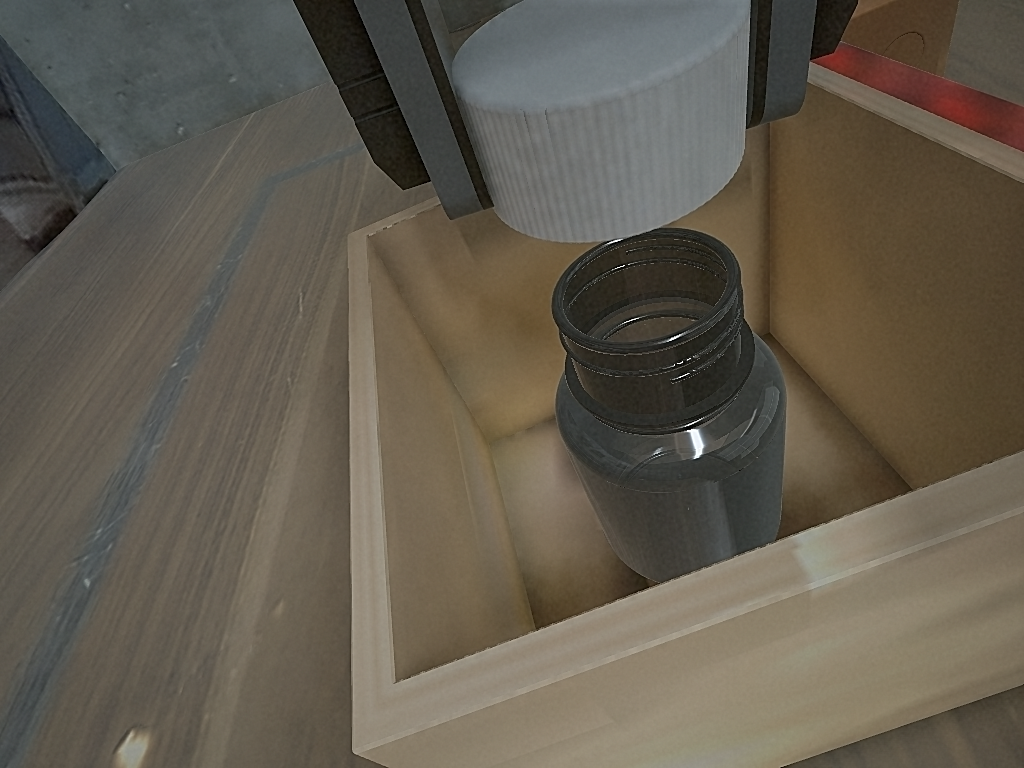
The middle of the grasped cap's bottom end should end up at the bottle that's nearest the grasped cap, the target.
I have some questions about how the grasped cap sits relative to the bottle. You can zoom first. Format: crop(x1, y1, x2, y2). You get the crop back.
crop(430, 0, 930, 500)
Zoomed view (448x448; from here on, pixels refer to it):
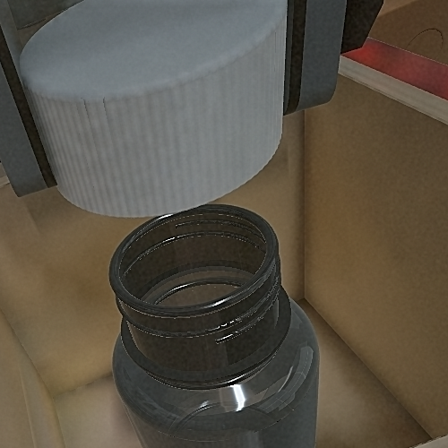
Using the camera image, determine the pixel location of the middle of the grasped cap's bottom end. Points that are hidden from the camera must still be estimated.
[160, 145]
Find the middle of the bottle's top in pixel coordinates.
[188, 252]
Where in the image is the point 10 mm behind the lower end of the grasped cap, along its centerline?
[151, 84]
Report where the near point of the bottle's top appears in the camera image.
[200, 310]
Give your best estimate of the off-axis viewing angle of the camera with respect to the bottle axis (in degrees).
52
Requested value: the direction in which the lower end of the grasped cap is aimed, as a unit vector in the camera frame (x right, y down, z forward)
[0.26, 0.61, 0.75]
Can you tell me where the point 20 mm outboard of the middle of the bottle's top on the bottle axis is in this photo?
[169, 159]
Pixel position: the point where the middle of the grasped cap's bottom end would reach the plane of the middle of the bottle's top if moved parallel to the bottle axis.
[183, 254]
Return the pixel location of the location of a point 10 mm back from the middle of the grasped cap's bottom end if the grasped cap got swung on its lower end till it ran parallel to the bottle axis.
[147, 83]
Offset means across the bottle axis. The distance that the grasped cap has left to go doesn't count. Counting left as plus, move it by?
-1 mm
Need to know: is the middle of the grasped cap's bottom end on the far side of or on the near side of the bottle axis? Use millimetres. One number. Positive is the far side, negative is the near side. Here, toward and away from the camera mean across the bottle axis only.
0
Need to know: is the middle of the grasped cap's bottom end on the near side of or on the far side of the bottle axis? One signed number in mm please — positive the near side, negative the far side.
0
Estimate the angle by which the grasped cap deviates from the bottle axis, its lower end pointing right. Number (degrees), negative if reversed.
-3
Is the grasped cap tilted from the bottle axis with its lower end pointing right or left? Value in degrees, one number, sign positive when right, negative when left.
-3
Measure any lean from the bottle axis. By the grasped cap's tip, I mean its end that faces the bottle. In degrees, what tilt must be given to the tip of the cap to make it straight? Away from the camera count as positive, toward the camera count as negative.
-4°
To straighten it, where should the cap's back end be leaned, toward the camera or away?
It should be leaned away from the camera.
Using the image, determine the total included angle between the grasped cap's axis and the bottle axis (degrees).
5
